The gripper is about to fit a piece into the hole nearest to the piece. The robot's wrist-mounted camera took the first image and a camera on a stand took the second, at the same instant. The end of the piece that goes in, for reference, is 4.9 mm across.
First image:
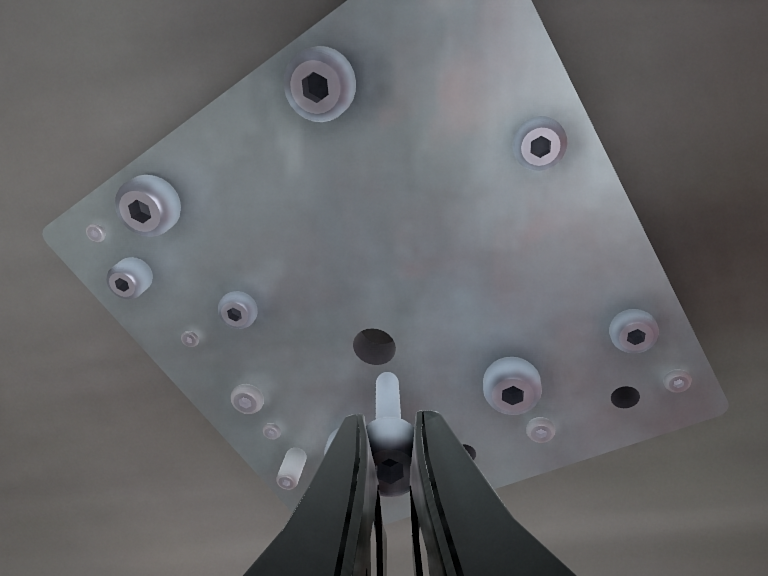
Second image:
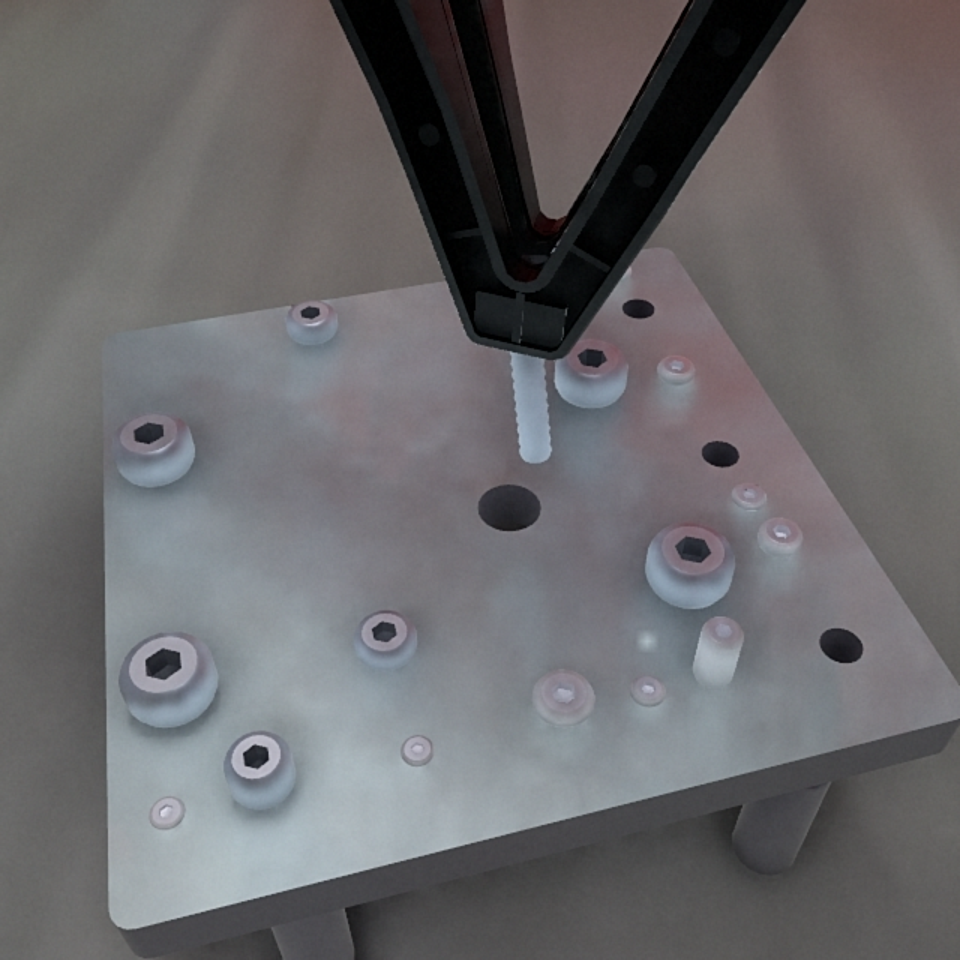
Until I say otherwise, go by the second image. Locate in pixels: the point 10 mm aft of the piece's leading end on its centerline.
(531, 399)

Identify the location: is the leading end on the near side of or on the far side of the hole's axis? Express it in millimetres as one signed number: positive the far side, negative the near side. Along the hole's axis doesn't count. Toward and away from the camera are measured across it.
+3.3

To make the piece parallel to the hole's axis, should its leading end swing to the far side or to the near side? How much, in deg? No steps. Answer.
11° to the far side

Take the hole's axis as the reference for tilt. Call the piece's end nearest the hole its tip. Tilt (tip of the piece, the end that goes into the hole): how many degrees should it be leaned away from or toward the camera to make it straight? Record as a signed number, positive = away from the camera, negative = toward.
11°

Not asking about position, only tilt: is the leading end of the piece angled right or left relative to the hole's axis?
right

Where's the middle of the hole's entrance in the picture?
(509, 507)

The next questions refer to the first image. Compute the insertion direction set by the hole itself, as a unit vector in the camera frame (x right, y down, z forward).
[0.15, -0.46, 0.88]

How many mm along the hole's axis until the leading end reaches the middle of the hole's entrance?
8.5 mm

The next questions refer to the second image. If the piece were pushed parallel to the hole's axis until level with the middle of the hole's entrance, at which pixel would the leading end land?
(534, 493)

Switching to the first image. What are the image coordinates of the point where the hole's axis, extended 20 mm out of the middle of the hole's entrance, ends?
(358, 402)

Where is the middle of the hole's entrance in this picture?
(374, 347)

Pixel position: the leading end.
(387, 380)

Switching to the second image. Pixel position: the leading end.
(535, 455)

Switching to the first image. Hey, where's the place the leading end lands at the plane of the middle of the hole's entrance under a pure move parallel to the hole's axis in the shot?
(392, 358)
